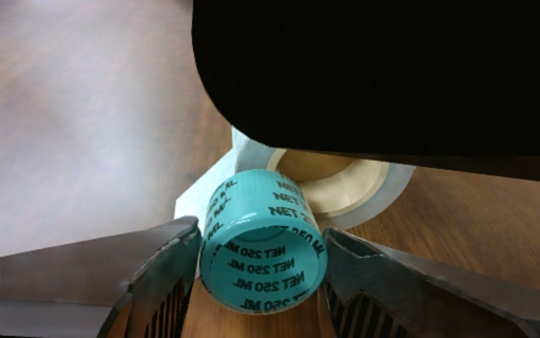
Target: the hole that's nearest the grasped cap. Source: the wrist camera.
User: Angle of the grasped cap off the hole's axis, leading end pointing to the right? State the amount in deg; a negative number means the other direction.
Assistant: -2
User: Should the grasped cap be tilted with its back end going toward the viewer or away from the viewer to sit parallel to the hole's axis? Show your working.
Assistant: Leading end at (256, 209)
20 mm back along its center line: (262, 250)
If it were straight, that would be at (262, 260)
The difference has a component of 9.2 px toward the viewer
At about 2.29 px/mm, that's 9.2 / 2.29 = 4.0 mm
Its back end leans asin(4.0 / 20) = 12° that way, so its leading end points away from the viewer
=> Away
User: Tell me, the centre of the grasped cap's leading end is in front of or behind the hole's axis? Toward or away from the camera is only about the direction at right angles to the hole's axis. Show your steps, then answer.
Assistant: Leading end at (256, 209), hole at (327, 174)
Gap along the axis ≈ 3.9 mm
Pushed straight in, it lands at (255, 201)
Its miss has a component of 9.9 px away from the viewer
Scale that way ≈ 2.25 px/mm
Offset = 9.9 / 2.25 = 4.4 mm
=> Behind
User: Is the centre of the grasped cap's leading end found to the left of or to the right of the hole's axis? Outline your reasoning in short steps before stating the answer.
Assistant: Leading end at (256, 209), hole at (327, 174)
Gap along the axis ≈ 3.9 mm
Pushed straight in, it lands at (255, 201)
Its miss has a component of 75.9 px to the left
Scale that way ≈ 3.08 px/mm
Offset = 75.9 / 3.08 = 24.6 mm
=> Left
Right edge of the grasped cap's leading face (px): (303, 198)
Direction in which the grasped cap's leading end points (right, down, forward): [-0.11, -0.46, 0.88]
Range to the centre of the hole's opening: 11.9 cm
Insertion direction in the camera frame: [-0.11, -0.63, 0.77]
